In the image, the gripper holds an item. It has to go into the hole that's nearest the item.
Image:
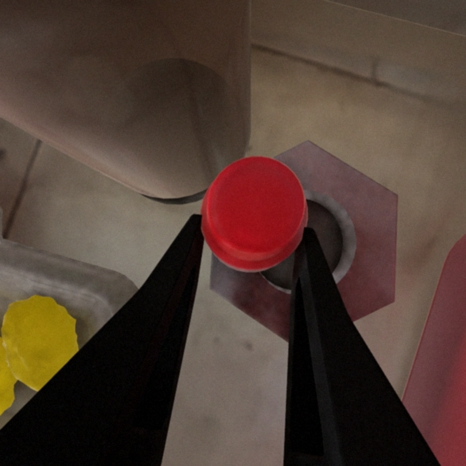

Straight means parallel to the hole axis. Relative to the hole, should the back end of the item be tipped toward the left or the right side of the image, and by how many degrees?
Toward the left side, 2.0 degrees

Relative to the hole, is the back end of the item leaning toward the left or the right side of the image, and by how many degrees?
Toward the right side, 2.0 degrees

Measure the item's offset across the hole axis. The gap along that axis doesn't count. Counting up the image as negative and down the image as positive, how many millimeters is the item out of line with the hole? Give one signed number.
-6.3 mm

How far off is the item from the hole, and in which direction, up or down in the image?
6.3 mm up

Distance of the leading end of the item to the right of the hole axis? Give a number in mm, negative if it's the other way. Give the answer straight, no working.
-19.6

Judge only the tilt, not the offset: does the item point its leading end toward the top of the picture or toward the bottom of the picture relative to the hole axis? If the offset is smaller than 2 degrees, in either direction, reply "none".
Down

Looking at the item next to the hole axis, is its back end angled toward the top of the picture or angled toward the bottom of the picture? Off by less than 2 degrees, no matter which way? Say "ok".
Up

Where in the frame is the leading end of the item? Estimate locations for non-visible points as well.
[251, 224]

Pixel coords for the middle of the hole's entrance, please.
[303, 242]

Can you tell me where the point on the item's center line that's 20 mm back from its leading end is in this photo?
[253, 211]

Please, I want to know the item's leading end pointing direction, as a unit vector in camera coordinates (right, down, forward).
[0.03, 0.17, 0.99]

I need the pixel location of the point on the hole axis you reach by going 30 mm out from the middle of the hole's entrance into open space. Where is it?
[319, 238]

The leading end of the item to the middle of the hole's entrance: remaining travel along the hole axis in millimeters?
Unclear when looking along the axis: roughly 4 to 18 mm. A look from the side would settle it.

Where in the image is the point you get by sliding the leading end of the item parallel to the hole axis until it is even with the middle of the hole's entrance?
[251, 226]
